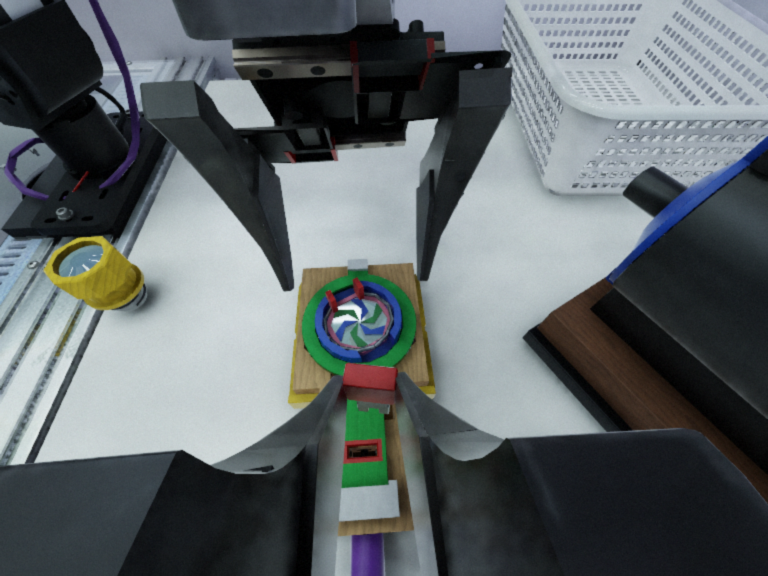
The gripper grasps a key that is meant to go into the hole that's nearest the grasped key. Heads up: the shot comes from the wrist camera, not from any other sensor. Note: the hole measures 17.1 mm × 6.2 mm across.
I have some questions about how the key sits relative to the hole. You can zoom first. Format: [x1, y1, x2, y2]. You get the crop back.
[300, 350, 430, 480]
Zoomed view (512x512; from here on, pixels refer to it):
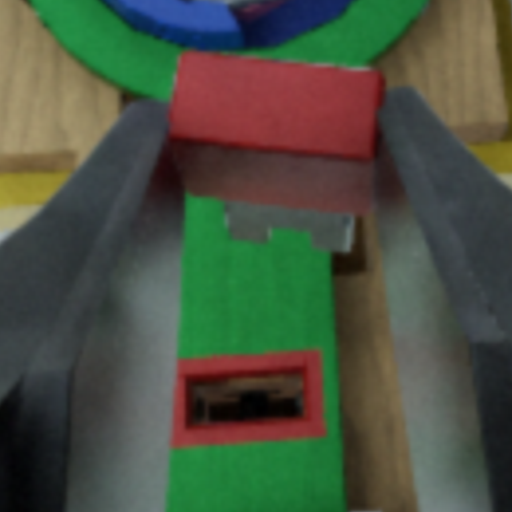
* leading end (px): [293, 234]
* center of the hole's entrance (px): [247, 397]
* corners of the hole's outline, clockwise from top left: [188, 377], [303, 369], [306, 417], [189, 426]
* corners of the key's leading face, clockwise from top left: [243, 216], [347, 228], [344, 253], [239, 241]
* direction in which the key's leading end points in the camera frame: [0.01, 0.57, 0.82]
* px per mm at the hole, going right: 6.6
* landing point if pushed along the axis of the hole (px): [298, 278]

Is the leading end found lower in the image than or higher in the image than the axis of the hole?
higher

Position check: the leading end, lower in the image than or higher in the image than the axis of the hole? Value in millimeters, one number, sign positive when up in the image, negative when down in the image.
16.8

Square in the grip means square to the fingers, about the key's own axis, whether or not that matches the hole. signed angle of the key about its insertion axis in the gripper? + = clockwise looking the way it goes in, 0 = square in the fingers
+10°

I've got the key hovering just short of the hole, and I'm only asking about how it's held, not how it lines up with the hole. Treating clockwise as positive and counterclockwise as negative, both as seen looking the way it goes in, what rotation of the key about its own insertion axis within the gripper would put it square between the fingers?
-10°

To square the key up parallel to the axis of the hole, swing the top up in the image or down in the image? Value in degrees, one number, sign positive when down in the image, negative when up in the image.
3

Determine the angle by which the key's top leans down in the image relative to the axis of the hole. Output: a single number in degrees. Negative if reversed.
-3

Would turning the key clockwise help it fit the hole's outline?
No.

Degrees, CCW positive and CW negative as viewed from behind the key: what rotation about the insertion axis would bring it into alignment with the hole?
10°

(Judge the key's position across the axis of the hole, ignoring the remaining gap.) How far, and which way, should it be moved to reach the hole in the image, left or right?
7.5 mm left

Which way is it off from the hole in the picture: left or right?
Right
